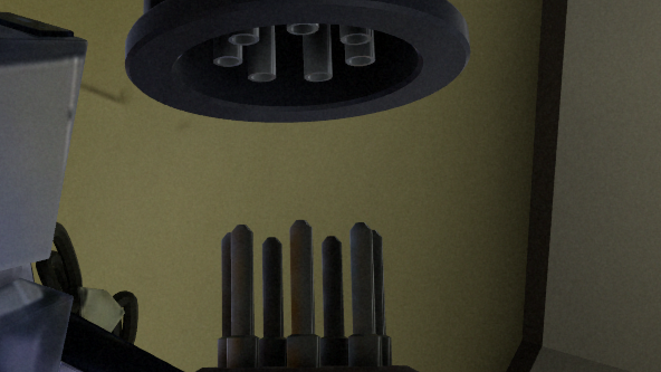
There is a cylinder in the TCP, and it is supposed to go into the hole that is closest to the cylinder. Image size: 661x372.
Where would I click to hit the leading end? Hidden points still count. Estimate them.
[301, 229]

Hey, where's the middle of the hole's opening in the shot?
[296, 72]

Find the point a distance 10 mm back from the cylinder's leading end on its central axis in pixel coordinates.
[304, 351]

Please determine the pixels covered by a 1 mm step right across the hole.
11.4

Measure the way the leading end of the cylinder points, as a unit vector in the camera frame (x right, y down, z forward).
[-0.01, -0.98, 0.20]

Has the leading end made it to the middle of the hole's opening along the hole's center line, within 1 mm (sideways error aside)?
No

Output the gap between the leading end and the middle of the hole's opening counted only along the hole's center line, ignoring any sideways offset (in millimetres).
14

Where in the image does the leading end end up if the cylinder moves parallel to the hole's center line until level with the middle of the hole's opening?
[296, 72]

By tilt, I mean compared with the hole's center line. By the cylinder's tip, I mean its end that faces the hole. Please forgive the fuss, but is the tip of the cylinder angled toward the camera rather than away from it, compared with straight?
Yes

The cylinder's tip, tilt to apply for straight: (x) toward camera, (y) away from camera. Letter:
y

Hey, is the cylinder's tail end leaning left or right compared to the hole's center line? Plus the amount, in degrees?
1° left

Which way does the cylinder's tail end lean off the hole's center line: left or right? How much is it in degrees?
1° left

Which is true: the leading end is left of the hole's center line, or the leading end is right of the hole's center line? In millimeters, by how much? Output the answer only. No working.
0 mm
